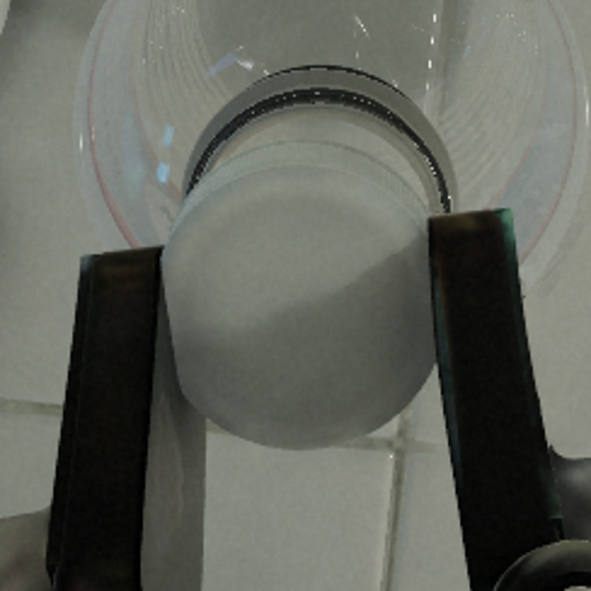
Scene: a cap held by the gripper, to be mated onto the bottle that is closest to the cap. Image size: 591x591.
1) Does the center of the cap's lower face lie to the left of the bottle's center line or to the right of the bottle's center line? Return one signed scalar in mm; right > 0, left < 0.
-0.5

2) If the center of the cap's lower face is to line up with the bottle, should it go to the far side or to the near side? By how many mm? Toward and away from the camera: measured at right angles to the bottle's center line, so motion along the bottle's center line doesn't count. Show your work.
Leading end at (304, 276), bottle at (316, 233)
Gap along the axis ≈ 4.0 mm
Pushed straight on, it lands at (306, 264)
Its miss has a component of 31.6 px to the far side
Scale that way ≈ 10.33 px/mm
Offset = 31.6 / 10.33 = 3.1 mm
Final answer: 3.1 mm to the near side
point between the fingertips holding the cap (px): (306, 309)
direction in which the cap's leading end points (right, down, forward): [0.03, -0.19, 0.98]
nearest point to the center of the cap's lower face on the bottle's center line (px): (314, 244)
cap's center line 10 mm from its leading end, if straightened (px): (299, 308)
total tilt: 2 degrees
